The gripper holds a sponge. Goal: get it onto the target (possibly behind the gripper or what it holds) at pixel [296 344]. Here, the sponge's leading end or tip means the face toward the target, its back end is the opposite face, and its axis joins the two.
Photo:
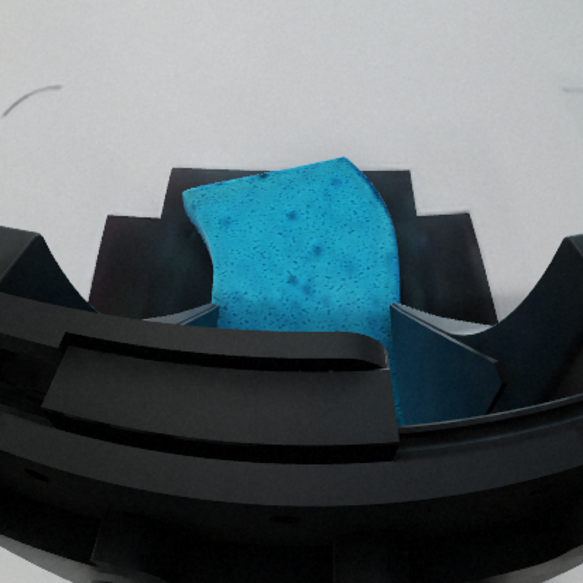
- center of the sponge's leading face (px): (301, 321)
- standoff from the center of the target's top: 2.1 mm
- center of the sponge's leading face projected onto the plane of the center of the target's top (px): (301, 323)
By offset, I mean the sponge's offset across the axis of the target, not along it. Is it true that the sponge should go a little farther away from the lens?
No
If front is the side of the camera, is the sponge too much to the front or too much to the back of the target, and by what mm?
Too much to the back, 8.5 mm.
